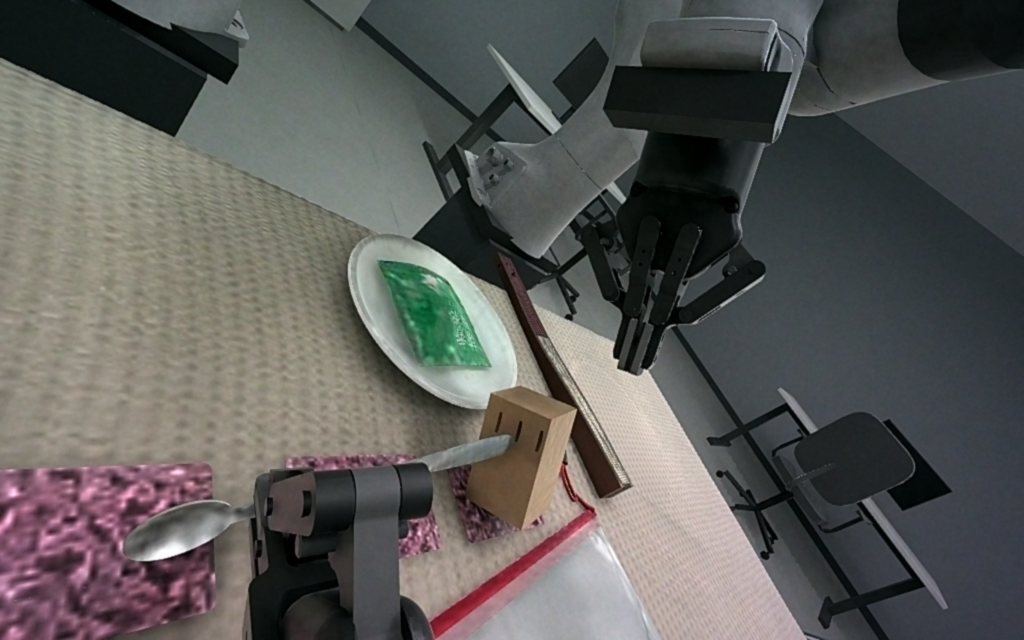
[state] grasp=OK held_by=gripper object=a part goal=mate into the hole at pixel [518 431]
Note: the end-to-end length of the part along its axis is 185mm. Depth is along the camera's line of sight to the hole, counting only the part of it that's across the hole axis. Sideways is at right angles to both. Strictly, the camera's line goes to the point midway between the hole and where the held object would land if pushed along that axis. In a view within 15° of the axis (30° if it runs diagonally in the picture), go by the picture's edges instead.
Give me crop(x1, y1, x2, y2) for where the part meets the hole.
crop(460, 390, 560, 490)
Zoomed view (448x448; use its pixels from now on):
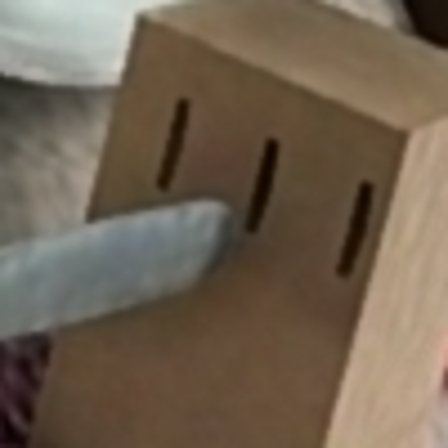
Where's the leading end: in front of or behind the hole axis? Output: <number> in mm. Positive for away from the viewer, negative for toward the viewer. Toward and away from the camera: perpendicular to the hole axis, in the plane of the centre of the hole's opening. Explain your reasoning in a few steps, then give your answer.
Leading end at (234, 235), hole at (263, 186)
Gap along the axis ≈ 4.2 mm
Pushed straight in, it lands at (248, 228)
Its miss has a component of 29.4 px away from the viewer
Scale that way ≈ 6.09 px/mm
Offset = 29.4 / 6.09 = 4.8 mm
Final answer: 4.8
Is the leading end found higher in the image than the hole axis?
no
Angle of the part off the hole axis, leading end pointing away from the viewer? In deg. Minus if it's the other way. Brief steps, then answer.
If it were straight, the part would be seen about 33° from end-on
It's seen about 41° from end-on
Its rear end leans 41 - 33 = 8° away from the viewer, so its leading end points toward the viewer
Final answer: -8
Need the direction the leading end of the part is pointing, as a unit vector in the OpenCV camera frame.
[0.64, 0.05, 0.77]
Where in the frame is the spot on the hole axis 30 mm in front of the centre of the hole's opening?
(148, 234)
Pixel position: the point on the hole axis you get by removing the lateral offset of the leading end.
(248, 192)
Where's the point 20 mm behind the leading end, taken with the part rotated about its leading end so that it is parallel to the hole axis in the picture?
(157, 270)
